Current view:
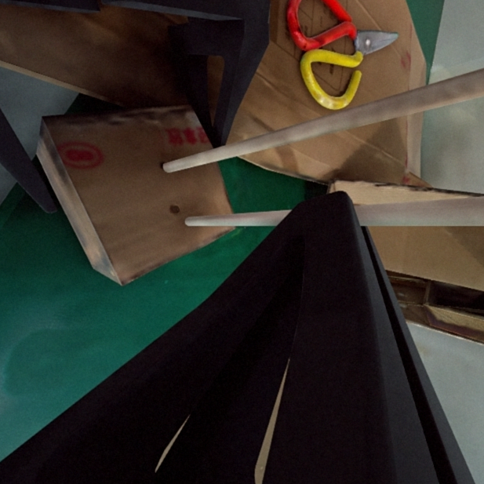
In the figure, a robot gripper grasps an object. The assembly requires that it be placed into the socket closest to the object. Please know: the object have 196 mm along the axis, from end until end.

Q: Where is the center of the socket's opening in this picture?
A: (175, 209)
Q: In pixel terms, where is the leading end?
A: (188, 221)
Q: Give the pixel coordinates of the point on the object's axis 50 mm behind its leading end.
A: (234, 219)
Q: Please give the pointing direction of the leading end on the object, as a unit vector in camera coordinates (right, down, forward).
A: [-0.64, 0.03, 0.76]
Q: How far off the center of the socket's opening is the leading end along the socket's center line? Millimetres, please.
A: 3.1 mm
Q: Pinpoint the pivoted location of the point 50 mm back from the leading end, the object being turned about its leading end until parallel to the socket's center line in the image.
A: (243, 225)
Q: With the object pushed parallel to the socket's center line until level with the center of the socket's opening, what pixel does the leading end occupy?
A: (186, 221)
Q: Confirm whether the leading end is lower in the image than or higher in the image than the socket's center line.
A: Lower
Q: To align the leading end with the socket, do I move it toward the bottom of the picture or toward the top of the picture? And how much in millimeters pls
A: Up, 6.3 mm
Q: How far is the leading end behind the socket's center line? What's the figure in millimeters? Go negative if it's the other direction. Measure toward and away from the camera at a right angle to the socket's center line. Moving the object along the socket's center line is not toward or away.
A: 6.3
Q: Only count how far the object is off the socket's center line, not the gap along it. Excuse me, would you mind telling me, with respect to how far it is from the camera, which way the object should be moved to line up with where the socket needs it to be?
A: Nearer the camera
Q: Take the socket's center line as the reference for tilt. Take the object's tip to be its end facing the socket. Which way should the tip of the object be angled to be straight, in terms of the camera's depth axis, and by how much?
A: Toward the camera, 5°
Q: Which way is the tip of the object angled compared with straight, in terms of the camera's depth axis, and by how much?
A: Away from the camera, 5°
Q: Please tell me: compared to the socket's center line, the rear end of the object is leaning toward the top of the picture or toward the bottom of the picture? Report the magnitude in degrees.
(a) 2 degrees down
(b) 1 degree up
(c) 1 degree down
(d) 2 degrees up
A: d
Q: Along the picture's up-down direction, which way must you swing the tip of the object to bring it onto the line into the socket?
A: Upward
